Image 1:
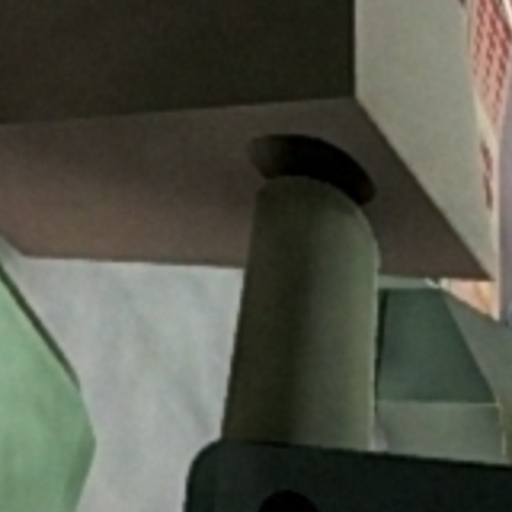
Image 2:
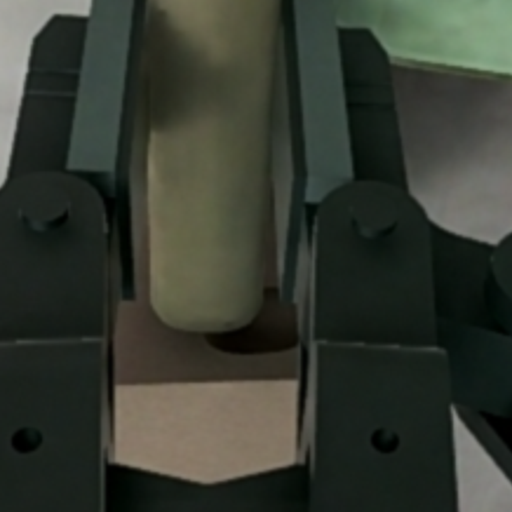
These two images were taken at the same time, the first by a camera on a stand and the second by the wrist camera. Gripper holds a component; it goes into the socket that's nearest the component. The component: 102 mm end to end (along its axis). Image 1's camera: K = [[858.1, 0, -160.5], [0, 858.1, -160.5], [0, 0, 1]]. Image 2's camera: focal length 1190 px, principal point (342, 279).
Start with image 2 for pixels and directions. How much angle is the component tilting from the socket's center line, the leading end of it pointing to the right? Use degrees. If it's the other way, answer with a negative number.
-7.0

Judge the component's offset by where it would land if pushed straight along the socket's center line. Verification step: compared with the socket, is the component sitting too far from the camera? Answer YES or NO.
YES
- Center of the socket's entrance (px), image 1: (309, 171)
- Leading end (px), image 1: (316, 213)
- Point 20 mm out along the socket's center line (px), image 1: (306, 315)
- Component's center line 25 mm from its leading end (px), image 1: (300, 385)
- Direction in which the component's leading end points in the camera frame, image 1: [0.46, -0.58, 0.68]
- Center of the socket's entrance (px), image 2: (259, 320)
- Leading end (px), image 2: (206, 303)
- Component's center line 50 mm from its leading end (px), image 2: (213, 50)
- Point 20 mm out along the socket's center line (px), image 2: (249, 232)
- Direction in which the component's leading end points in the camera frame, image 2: [-0.10, 0.69, 0.72]
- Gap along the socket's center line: 1 mm
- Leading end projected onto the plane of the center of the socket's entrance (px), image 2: (207, 309)
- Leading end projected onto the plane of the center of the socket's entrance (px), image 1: (316, 204)

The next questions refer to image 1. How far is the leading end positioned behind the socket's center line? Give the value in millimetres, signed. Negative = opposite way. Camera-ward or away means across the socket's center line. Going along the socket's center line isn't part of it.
9

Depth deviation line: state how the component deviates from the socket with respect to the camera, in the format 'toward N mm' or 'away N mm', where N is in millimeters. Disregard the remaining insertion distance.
away 9 mm
